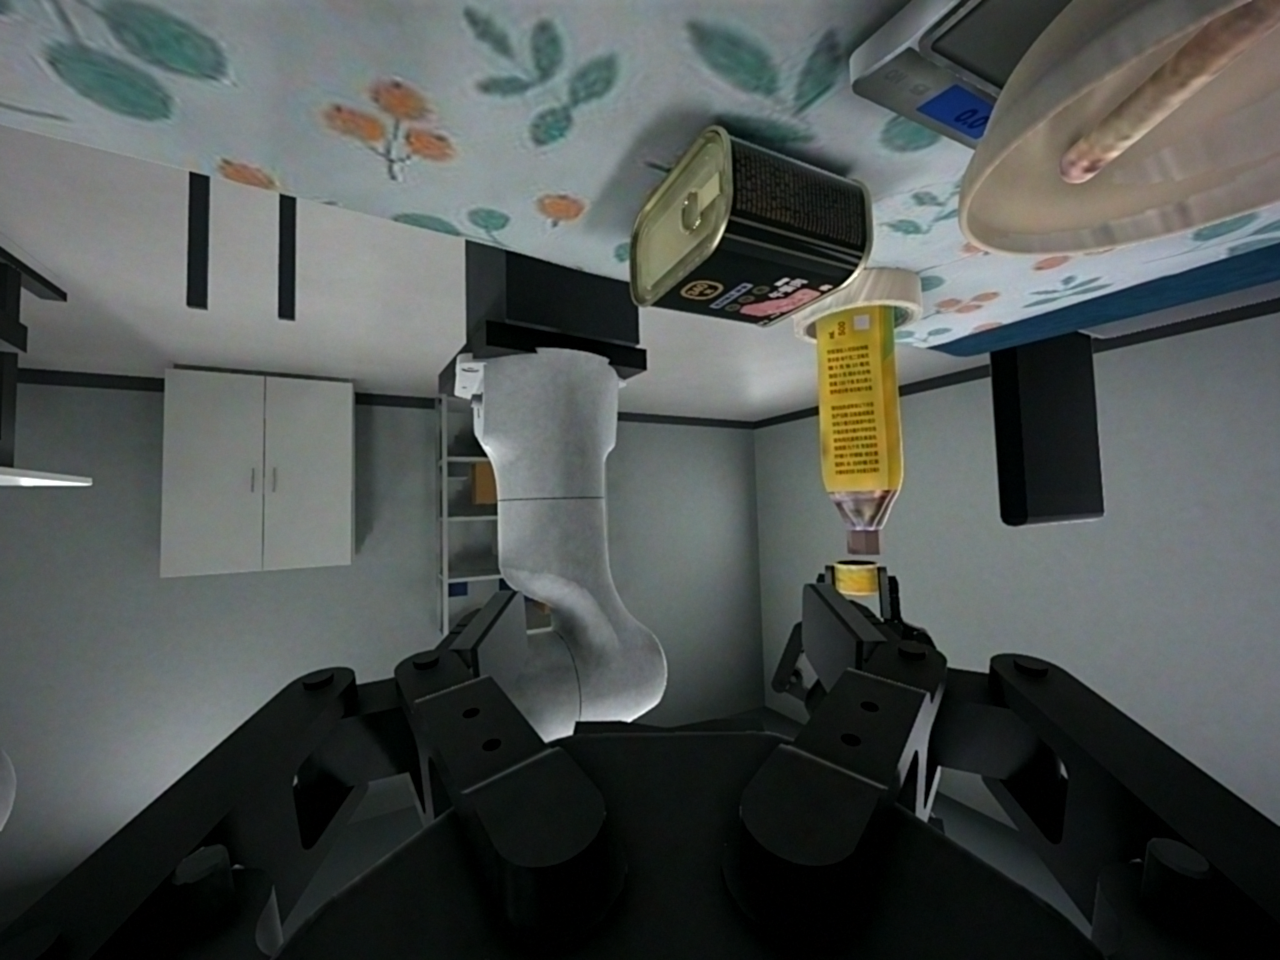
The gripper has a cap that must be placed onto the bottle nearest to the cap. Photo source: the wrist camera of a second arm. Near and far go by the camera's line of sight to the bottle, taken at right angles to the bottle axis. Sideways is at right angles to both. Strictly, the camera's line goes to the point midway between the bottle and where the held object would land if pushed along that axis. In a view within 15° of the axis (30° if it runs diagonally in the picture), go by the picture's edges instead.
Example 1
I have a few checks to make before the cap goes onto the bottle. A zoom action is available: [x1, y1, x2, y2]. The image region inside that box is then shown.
[800, 510, 900, 610]
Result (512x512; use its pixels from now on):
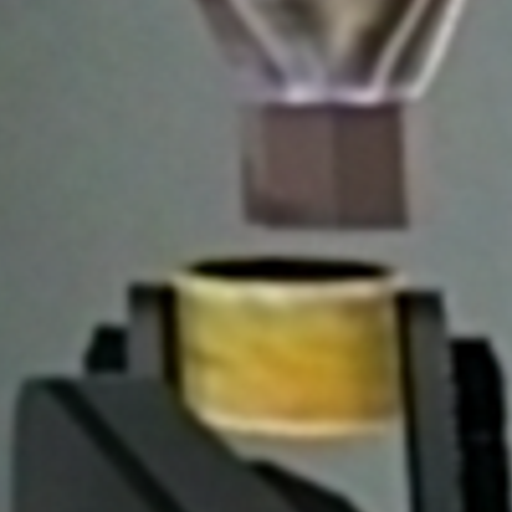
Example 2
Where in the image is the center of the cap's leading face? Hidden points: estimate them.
(284, 269)
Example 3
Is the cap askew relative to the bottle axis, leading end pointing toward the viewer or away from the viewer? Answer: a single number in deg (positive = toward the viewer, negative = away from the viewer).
1
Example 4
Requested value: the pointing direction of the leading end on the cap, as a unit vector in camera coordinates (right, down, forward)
[-0.04, -1.00, 0.04]
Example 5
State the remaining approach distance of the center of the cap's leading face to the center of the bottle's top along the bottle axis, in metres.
0.007 m
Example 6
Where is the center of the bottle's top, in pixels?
(338, 223)
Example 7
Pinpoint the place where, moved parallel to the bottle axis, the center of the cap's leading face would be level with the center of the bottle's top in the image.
(282, 223)
